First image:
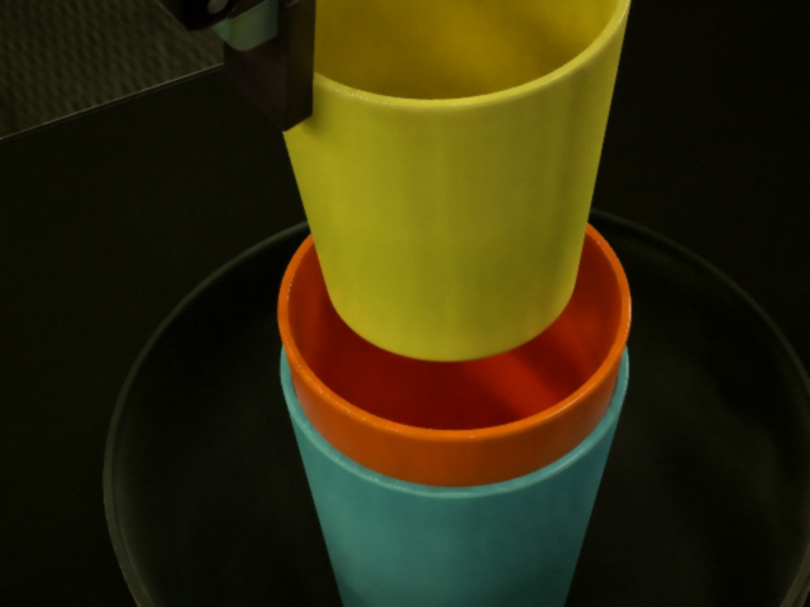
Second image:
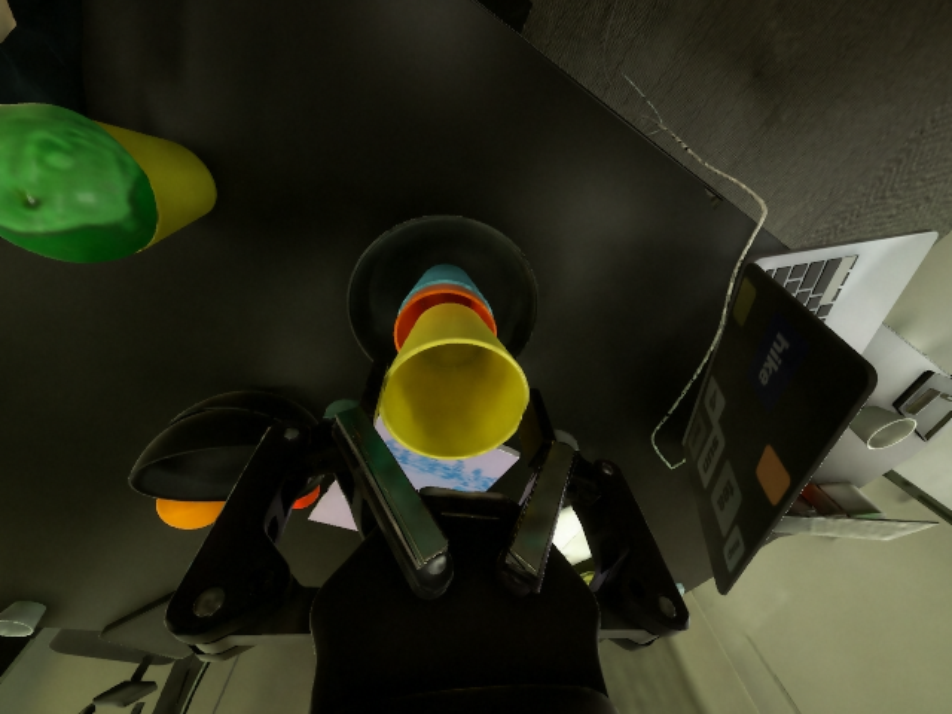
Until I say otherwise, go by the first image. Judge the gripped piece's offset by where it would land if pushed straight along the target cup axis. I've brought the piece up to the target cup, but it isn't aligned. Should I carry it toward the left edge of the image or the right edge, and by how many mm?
The right edge, 0.8 mm

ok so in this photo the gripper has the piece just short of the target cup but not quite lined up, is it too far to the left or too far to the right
too far to the left

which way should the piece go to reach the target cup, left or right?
right

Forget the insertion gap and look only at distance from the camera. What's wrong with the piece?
Too far from the camera.

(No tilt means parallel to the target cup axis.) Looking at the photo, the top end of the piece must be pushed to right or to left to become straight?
right

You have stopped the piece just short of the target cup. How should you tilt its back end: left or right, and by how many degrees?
Right, 2°

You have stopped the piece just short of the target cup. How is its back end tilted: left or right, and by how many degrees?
Left, 2°

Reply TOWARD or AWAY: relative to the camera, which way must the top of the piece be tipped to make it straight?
TOWARD

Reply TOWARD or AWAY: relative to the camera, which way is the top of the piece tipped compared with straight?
AWAY
